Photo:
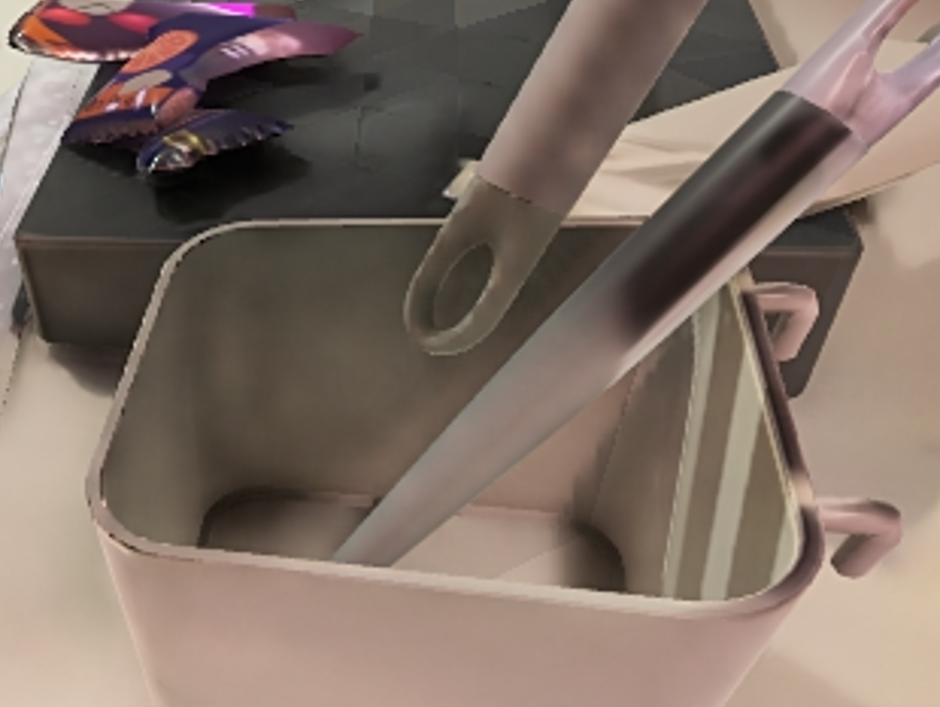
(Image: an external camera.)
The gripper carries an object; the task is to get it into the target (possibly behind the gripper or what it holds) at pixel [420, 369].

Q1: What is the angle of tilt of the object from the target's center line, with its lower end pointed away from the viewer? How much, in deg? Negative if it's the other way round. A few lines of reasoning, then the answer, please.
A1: If it were straight, the object would be seen about 48° from end-on
It's seen about 76° from end-on
Its top leans 76 - 48 = 28° away from the viewer, so its lower end points toward the viewer
=> -28
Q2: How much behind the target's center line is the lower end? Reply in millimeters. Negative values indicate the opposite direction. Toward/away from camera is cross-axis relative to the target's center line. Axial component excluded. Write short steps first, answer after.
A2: Lower end at (424, 349), target at (420, 369)
Gap along the axis ≈ 3.0 mm
Pushed straight in, it lands at (423, 364)
Its miss has a component of 4.9 px away from the viewer
Scale that way ≈ 4.59 px/mm
Offset = 4.9 / 4.59 = 1.1 mm
=> 1.1
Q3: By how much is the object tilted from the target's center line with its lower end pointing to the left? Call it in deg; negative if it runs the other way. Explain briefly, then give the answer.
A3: Lower end at (424, 349)
30 mm back along its center line: (542, 155)
If it were straight, that would be at (441, 171)
The difference has a component of 104.8 px to the right
At about 8.43 px/mm, that's 104.8 / 8.43 = 12.4 mm
Its top leans asin(12.4 / 30) = 24° that way, so its lower end points to the left
=> 24
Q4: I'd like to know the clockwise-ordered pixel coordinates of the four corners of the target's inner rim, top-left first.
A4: (185, 227), (720, 223), (828, 617), (80, 535)
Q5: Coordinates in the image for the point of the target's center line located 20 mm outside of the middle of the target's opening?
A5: (430, 261)
